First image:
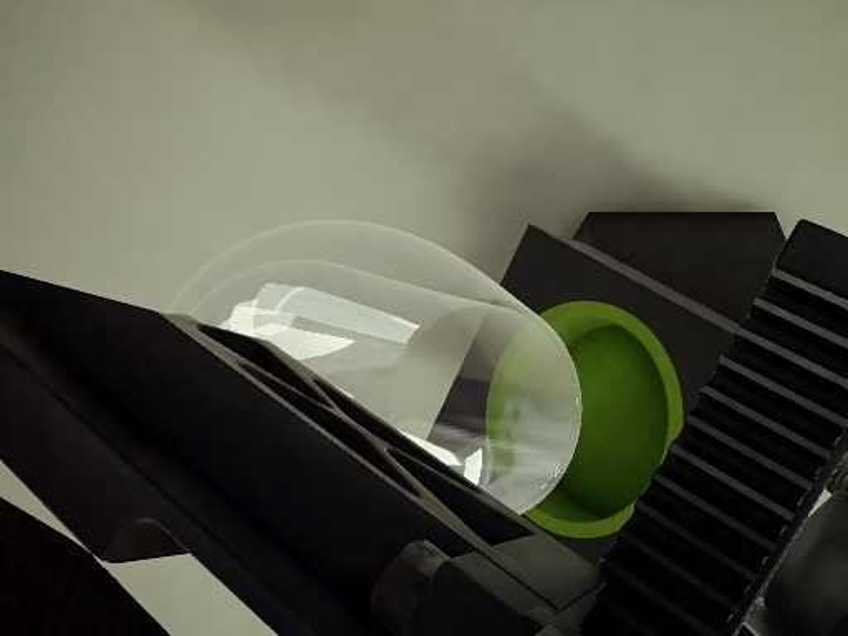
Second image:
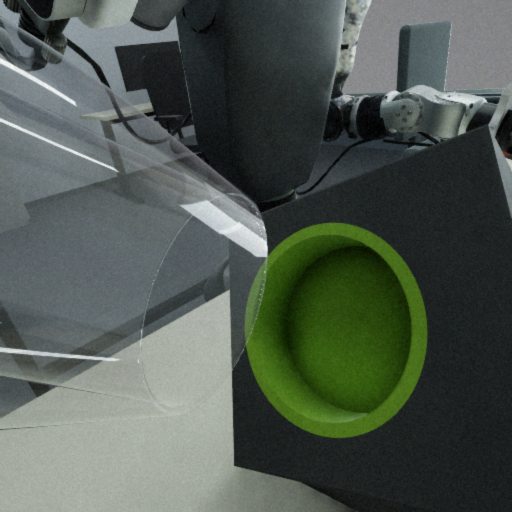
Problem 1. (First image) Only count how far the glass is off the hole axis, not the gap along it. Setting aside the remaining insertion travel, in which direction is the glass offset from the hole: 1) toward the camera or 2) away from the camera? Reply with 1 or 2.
1
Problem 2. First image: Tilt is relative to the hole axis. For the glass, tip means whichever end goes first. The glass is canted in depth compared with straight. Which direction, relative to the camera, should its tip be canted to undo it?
Toward the camera
